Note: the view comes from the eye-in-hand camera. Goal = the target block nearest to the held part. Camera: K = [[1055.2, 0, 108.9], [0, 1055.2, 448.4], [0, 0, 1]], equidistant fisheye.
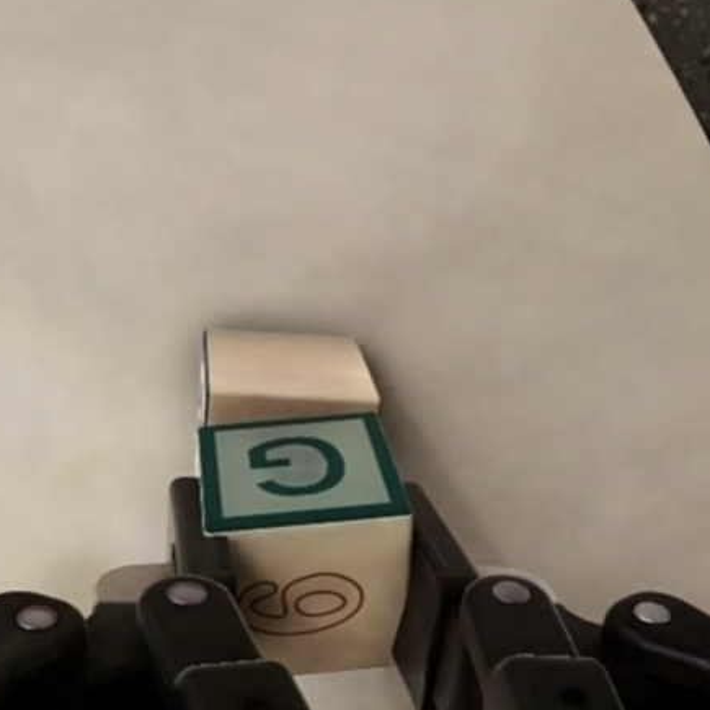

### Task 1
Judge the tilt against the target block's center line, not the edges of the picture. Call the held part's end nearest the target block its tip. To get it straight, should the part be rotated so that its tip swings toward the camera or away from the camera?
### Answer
Away from the camera
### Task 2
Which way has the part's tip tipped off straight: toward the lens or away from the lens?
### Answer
Toward the lens, by 4°.
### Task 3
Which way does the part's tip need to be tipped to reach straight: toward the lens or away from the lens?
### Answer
Away from the lens, by 4°.
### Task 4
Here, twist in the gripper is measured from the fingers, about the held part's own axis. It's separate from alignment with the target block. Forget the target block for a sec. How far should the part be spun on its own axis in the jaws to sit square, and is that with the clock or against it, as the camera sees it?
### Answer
9 degrees with the clock
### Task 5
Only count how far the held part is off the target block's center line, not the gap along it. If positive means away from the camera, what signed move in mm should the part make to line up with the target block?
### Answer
-2.0 mm
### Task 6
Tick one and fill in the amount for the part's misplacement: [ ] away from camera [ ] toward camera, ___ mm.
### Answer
Away from camera, 2.0 mm
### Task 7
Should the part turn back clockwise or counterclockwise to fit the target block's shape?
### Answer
clockwise
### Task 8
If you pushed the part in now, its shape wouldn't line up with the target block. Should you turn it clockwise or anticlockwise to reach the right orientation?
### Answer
Turn it clockwise.
